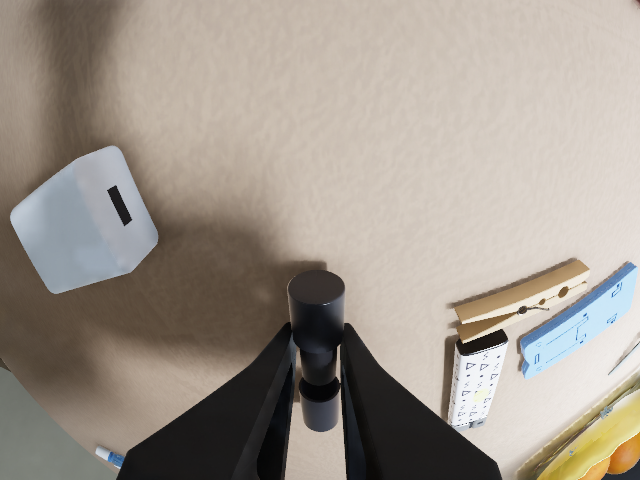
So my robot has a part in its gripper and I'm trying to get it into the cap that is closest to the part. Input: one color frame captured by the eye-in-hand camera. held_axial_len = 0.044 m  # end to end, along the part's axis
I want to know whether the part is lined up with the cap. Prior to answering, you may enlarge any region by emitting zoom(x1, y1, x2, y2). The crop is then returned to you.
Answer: zoom(260, 260, 430, 430)
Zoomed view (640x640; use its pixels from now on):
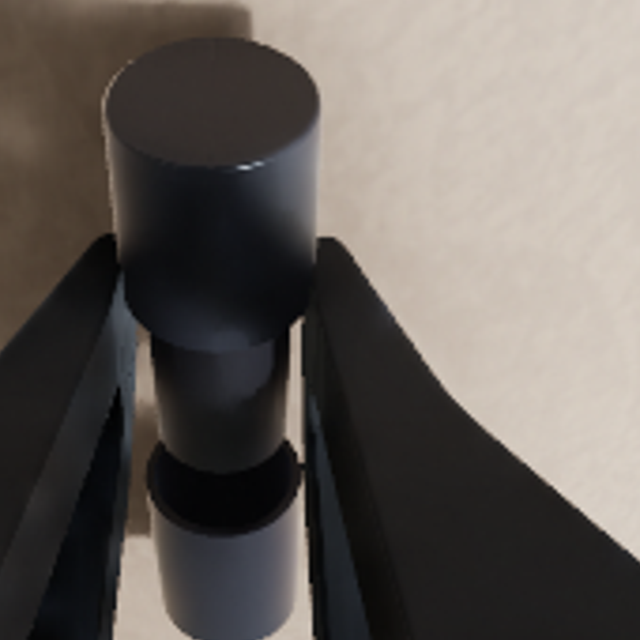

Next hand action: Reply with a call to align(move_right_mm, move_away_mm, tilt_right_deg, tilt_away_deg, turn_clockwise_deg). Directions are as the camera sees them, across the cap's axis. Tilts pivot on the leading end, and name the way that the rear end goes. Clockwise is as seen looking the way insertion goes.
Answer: align(-0.2, 1.5, -1, 1, 0)

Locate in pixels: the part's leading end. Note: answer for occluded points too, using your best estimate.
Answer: x=222, y=420

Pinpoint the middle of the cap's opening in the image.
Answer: x=223, y=472

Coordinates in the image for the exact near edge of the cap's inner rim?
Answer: x=226, y=528

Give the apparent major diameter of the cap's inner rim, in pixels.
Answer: 138 px

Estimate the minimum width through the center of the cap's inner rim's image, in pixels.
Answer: 108 px

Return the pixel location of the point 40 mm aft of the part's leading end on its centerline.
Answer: x=213, y=129

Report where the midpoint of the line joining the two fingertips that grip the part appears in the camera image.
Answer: x=219, y=283

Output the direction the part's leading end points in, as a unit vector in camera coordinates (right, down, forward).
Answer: [0.02, 0.87, 0.48]

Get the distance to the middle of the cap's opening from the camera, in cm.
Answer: 13.3 cm

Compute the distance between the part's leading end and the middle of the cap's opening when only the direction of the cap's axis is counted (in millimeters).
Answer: 11.9 mm

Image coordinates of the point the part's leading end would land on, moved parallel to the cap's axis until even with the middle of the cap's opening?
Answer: x=225, y=483

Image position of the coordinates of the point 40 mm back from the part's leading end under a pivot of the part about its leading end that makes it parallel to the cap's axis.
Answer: x=208, y=122
